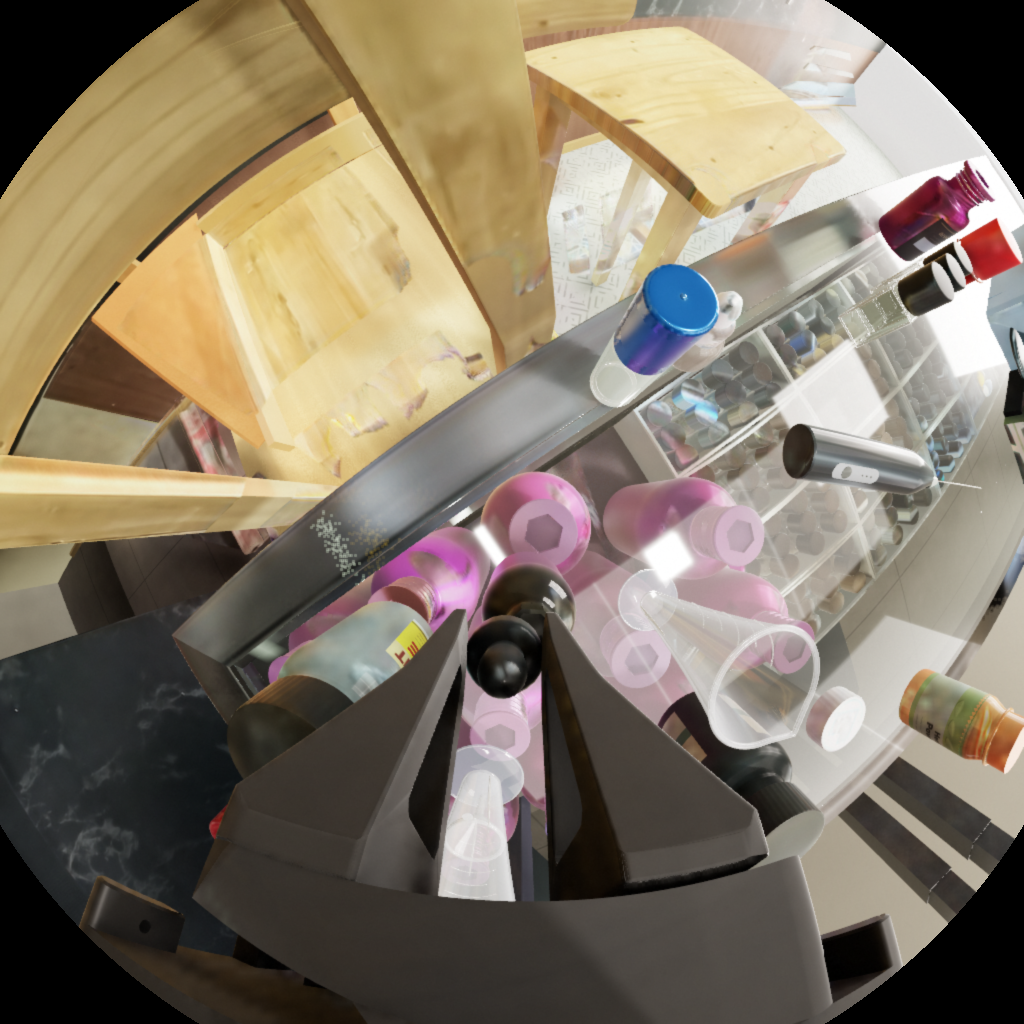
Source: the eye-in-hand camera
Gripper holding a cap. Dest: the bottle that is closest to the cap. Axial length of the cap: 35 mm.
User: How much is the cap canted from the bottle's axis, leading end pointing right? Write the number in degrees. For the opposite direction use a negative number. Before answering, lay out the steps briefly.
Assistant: Leading end at [505, 650]
30 mm back along its center line: [502, 675]
If it were straight, that would be at [501, 693]
The difference has a component of 0.9 px right
At about 4.3 px/mm, that's 0.9 / 4.3 = 0.2 mm
Its back end leans asin(0.2 / 30) = 0° that way
So: 0
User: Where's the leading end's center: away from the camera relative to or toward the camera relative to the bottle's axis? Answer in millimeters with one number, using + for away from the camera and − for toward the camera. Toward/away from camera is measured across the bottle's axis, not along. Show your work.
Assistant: Leading end at [505, 650], bottle at [531, 634]
Gap along the axis ≈ 4.0 mm
Pushed straight on, it lands at [505, 645]
Its miss has a component of 11.6 px away from the camera
Scale that way ≈ 3.0 px/mm
Offset = 11.6 / 3.0 = 3.9 mm
So: 3.9
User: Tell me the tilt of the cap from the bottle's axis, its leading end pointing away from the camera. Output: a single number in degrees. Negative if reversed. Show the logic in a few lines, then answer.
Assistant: If it were straight, the cap would be seen about 20° from end-on
It's seen about 12° from end-on
Its back end leans 20 - 12 = 8° toward the camera, so its leading end points away from the camera
So: 8
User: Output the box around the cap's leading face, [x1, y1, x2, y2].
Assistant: [469, 614, 541, 684]
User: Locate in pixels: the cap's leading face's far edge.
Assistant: [505, 684]
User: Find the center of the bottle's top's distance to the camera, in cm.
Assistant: 13.0 cm
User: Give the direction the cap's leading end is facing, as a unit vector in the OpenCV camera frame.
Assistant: [0.01, 0.13, 0.99]
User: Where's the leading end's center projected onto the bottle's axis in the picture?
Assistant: [531, 638]
